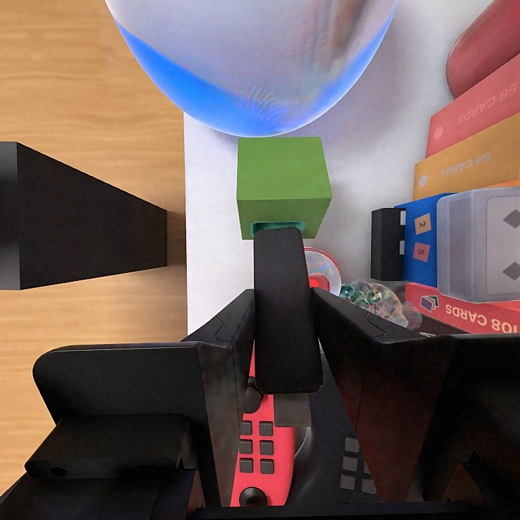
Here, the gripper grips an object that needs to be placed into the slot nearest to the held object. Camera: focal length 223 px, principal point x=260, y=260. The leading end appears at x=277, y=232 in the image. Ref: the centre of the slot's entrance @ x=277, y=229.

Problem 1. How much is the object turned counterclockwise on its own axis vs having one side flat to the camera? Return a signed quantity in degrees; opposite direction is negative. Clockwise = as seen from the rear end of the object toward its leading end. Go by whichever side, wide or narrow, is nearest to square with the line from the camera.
1
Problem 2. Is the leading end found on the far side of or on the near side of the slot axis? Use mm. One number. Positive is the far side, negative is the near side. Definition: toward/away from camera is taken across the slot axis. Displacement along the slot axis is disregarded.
-9.4
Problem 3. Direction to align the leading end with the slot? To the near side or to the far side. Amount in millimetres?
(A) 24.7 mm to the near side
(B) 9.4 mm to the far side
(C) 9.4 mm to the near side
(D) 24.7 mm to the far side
B
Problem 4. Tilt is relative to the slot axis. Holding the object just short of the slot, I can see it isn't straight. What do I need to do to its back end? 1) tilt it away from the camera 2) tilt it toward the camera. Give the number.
1
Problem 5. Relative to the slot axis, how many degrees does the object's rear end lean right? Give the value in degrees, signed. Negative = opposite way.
1
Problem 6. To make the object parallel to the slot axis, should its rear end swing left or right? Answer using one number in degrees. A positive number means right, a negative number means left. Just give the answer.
-1
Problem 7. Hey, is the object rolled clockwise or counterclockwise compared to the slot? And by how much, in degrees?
counterclockwise, 8°
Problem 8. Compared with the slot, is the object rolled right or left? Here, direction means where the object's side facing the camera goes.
left
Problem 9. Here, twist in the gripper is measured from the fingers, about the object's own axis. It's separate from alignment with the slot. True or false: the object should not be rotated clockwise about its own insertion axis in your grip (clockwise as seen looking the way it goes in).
False
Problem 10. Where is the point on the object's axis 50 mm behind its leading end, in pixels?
x=283, y=314
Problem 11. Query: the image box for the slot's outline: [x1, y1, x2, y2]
[252, 221, 303, 236]
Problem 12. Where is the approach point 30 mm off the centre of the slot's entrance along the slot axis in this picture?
x=279, y=271
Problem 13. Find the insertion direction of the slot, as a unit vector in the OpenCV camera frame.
[-0.02, -0.90, 0.43]
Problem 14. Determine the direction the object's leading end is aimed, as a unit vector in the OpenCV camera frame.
[-0.02, -0.85, 0.53]
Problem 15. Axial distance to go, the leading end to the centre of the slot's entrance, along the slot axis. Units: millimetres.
8.5 mm
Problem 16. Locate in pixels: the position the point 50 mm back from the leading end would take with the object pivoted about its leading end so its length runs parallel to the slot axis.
x=282, y=317
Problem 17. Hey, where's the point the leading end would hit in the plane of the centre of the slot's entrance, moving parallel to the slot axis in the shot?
x=276, y=220
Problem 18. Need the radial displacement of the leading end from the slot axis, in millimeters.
9.4 mm
